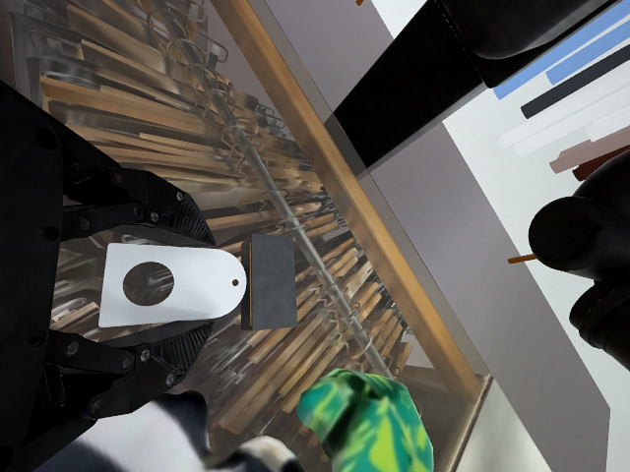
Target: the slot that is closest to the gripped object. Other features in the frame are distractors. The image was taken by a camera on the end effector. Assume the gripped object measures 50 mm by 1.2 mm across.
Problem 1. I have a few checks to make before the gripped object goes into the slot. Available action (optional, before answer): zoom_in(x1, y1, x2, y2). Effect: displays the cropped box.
zoom_in(50, 180, 310, 440)
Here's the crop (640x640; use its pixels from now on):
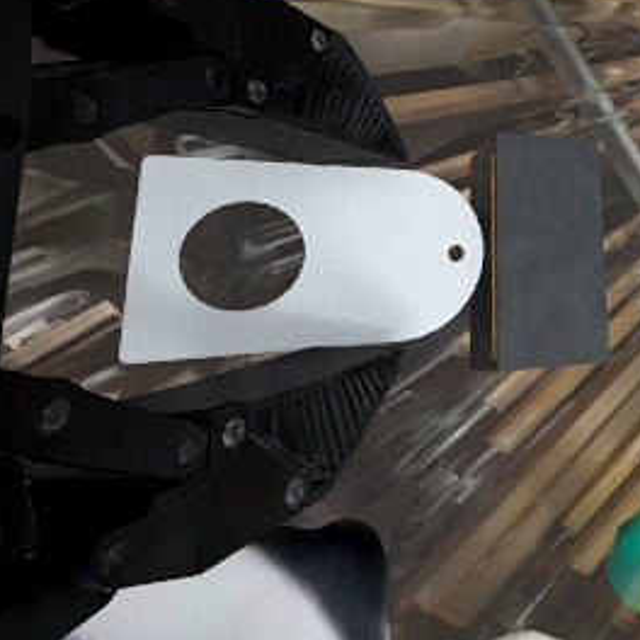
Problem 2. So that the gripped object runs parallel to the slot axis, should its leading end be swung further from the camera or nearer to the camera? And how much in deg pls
nearer, 4.0°
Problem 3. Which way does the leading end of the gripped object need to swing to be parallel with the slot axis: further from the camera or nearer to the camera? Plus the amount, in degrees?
nearer, 4.0°
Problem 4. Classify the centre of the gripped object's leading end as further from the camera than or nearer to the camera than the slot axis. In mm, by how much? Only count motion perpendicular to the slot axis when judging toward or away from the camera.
Unclear from this view: probably between 3.0 mm nearer and 8.0 mm further. A closer look or another angle would help.
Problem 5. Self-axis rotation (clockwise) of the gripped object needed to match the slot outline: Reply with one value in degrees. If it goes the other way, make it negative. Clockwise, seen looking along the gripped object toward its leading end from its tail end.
-7.4
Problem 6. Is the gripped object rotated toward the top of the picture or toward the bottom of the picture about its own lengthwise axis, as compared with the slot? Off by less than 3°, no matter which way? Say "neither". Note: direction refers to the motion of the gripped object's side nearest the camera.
down
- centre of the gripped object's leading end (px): (482, 253)
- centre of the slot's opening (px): (493, 252)
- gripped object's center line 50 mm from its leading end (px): (307, 255)
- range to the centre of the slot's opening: 21.8 cm
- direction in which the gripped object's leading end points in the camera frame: [0.82, 0.09, 0.56]
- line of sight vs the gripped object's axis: 69.4°
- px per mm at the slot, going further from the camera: 1.0
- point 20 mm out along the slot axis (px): (428, 252)
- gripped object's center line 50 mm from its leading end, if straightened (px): (306, 253)
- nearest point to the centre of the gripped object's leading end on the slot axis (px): (485, 252)
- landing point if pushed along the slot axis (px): (490, 253)
